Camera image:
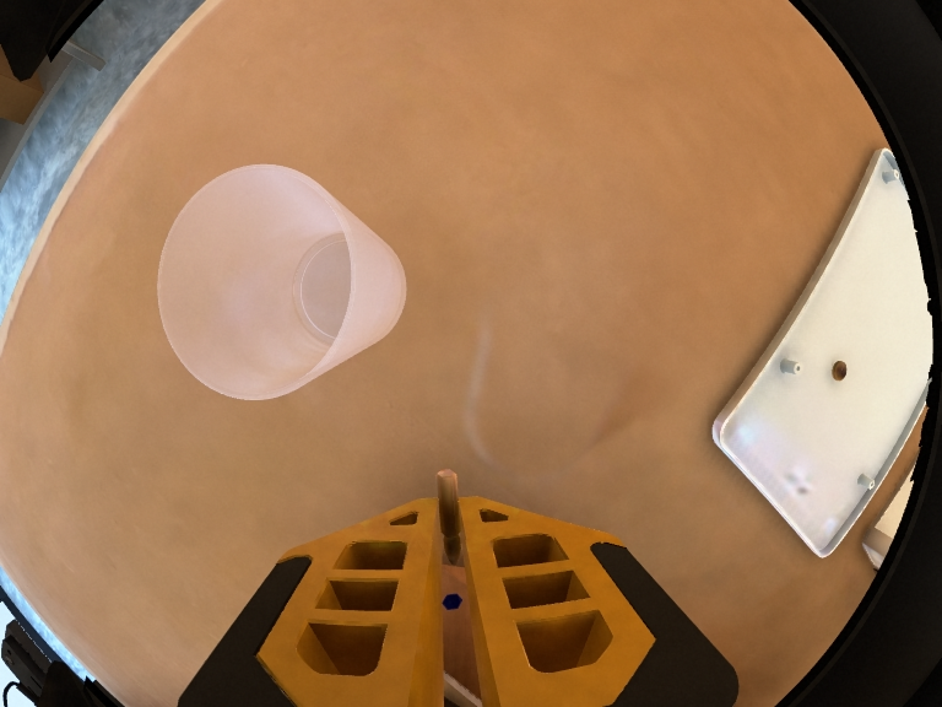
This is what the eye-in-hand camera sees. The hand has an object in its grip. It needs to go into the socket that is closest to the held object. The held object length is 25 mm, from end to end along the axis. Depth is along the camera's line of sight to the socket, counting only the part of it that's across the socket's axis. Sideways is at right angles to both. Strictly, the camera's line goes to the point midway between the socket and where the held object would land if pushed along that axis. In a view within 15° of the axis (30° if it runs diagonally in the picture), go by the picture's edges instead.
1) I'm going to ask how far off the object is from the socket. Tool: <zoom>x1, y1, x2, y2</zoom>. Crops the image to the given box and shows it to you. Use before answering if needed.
<zoom>380, 450, 570, 640</zoom>
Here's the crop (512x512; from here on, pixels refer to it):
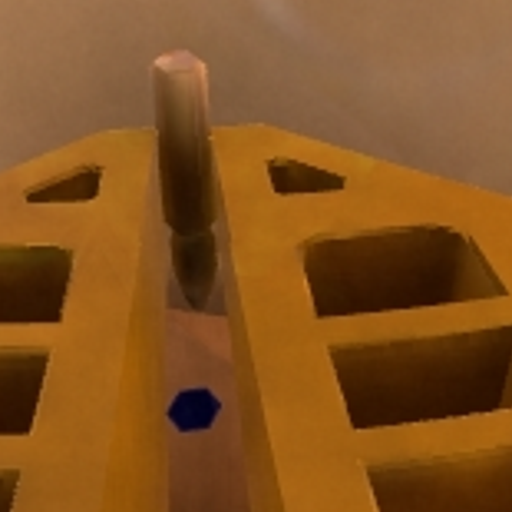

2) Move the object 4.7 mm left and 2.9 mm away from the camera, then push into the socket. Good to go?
Not yet. Tilt the object's back end 13 degrees left and 11 degrees toward the camera, pivoting on its leading end. Then make that move, and guide it straight in.

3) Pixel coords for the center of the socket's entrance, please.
[193, 409]

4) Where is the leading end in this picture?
[198, 303]

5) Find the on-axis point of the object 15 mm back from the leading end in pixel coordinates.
[185, 167]

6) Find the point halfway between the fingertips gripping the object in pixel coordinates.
[180, 171]

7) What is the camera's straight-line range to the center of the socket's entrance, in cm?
12.6 cm

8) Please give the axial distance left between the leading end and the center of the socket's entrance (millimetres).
20.7

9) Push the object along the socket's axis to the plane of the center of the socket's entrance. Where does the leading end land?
[246, 412]

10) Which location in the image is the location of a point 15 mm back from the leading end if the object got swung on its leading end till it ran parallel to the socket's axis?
[155, 201]

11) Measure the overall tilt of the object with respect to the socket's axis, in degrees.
17
